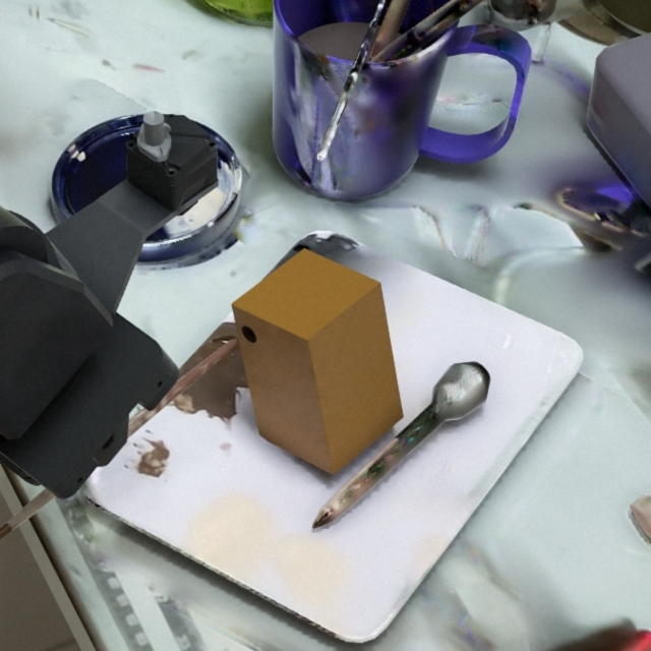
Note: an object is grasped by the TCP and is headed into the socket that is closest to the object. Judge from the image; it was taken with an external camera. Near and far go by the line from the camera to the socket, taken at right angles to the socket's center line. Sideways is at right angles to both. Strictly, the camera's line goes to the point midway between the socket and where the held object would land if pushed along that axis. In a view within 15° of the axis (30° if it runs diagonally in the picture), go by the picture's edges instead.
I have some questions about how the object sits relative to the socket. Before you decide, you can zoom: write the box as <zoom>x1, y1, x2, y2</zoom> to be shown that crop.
<zoom>180, 280, 290, 390</zoom>
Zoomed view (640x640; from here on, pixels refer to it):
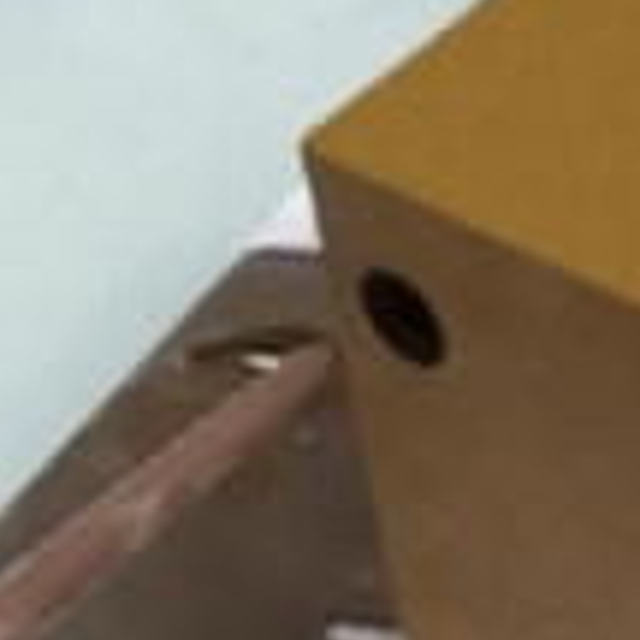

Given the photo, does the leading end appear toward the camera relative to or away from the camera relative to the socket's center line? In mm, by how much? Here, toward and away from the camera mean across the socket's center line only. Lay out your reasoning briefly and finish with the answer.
Leading end at (327, 352), socket at (402, 318)
Gap along the axis ≈ 3.7 mm
Pushed straight in, it lands at (364, 324)
Its miss has a component of 33.9 px away from the camera
Scale that way ≈ 6.94 px/mm
Offset = 33.9 / 6.94 = 4.9 mm
So: away, 4.9 mm
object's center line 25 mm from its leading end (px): (80, 555)
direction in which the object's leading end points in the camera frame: [0.68, -0.57, 0.47]
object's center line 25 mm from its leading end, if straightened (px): (80, 541)
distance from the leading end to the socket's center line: 5.0 mm
